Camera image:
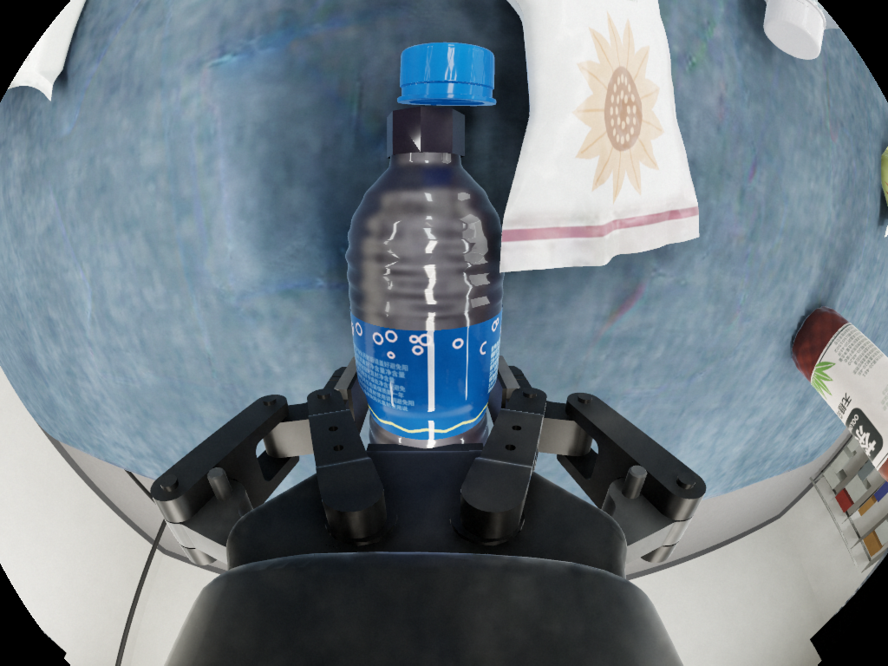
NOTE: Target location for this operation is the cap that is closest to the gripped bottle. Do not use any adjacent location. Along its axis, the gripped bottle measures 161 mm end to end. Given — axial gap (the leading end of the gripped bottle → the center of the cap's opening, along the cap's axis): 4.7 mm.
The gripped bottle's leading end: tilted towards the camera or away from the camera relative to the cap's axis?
away
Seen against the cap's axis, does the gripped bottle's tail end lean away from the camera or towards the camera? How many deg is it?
towards, 11°
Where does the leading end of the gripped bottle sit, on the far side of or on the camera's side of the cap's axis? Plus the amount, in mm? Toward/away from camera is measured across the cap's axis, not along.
Hard to tell from this view: somewhere between 8.0 mm to the camera's side and 9.0 mm to the far side. A closer look or another angle would help.
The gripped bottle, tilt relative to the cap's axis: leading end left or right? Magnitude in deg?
left, 1°
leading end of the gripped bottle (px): (425, 115)
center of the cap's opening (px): (446, 102)
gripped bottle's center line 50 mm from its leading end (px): (425, 256)
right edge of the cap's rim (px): (484, 103)
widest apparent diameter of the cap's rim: 75 px
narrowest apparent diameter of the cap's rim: 6 px
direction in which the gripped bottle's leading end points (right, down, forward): [0.00, -0.92, -0.39]
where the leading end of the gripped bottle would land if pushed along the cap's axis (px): (425, 102)
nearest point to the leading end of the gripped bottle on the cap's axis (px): (446, 115)
